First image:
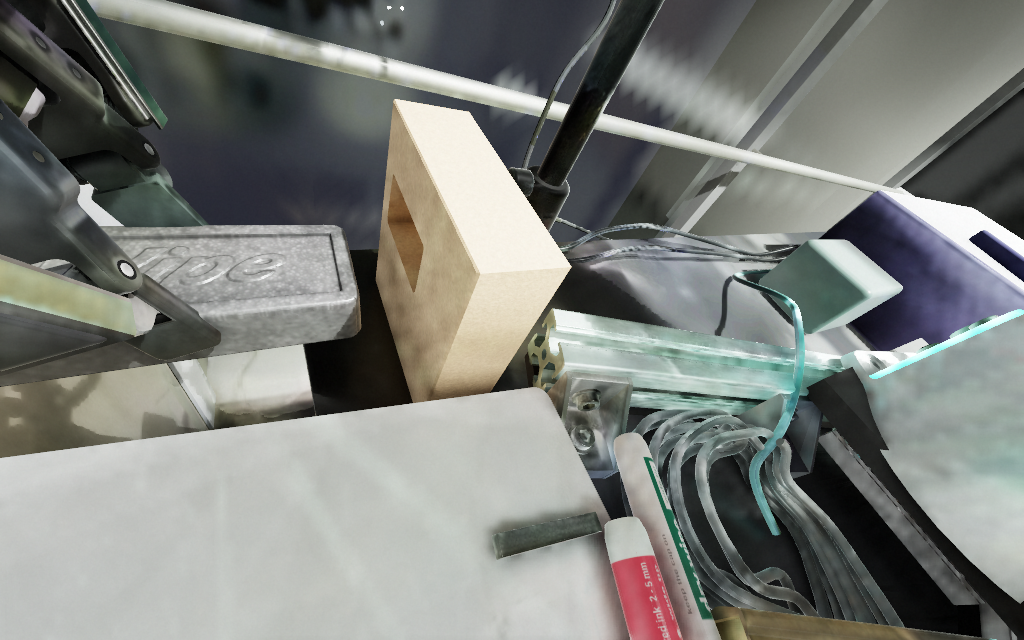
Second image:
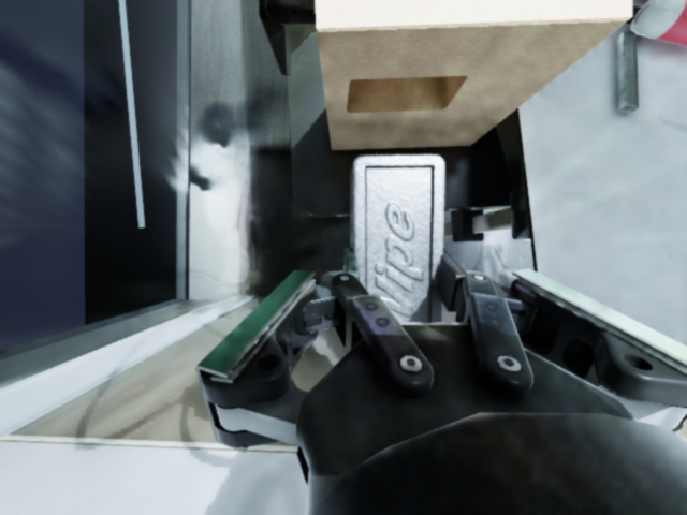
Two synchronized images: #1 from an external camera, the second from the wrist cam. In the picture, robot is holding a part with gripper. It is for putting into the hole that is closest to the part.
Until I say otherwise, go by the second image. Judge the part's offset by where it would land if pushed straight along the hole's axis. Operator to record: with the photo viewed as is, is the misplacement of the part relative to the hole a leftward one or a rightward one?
Leftward
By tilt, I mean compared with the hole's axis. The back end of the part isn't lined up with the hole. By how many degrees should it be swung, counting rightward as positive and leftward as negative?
+2°
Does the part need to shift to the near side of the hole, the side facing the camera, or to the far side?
near
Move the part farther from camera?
No
